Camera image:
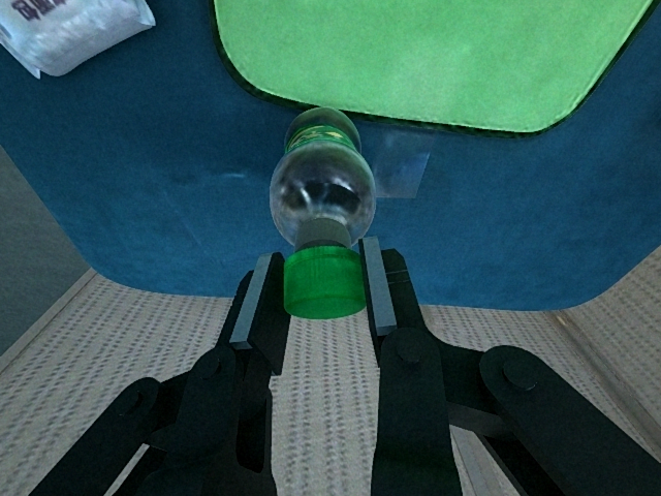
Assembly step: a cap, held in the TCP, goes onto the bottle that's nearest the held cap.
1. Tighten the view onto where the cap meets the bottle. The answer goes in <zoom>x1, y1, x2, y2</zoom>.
<zoom>260, 190, 410, 340</zoom>
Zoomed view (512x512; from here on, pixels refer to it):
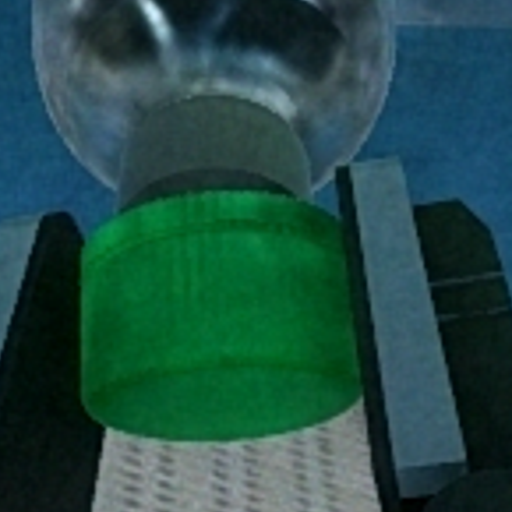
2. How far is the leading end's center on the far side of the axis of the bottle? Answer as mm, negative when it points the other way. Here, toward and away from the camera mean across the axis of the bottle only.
-5.4
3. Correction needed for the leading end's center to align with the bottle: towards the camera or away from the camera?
away
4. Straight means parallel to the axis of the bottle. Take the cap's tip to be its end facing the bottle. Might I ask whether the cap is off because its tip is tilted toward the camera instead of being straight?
Yes
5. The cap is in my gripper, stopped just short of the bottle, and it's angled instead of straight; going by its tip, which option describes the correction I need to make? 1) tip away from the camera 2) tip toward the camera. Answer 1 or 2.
1
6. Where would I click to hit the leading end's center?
(217, 255)
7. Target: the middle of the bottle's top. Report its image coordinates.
(215, 249)
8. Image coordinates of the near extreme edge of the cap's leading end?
(220, 187)
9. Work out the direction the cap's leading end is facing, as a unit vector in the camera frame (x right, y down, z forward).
[-0.06, -0.87, 0.49]
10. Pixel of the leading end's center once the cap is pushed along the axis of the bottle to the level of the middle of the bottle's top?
(217, 215)
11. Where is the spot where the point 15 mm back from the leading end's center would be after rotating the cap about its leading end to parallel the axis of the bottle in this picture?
(218, 359)
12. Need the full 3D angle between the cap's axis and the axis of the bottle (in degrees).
21°
